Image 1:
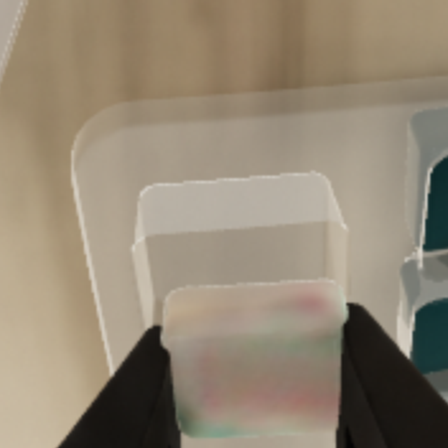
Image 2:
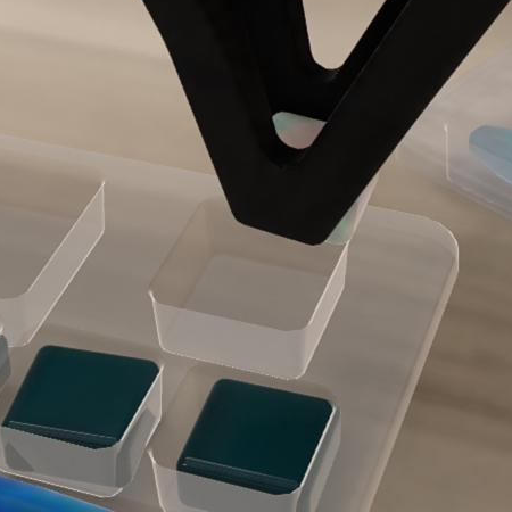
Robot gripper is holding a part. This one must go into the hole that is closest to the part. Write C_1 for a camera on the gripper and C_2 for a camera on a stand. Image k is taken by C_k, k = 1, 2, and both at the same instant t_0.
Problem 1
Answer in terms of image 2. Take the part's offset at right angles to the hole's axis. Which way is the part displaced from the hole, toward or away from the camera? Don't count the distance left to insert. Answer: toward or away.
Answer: toward

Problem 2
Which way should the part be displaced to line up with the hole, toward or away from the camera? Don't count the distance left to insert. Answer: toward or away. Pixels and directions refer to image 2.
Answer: away

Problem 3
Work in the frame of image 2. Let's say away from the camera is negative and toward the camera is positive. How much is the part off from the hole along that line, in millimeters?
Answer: +3.8 mm

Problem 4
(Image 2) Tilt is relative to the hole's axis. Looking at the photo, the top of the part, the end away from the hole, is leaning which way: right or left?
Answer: right

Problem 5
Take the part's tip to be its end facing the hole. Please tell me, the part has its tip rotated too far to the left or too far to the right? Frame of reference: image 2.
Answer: Too far to the left.

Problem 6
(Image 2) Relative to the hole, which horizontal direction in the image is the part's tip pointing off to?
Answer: Left

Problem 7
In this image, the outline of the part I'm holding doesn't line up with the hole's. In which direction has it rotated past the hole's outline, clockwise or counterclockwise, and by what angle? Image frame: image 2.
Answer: Counterclockwise, 2°.

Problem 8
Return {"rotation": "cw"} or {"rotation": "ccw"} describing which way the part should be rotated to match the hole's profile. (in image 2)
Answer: {"rotation": "cw"}

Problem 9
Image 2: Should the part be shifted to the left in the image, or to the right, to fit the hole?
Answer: It should be shifted to the left.

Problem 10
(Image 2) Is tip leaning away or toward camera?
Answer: toward
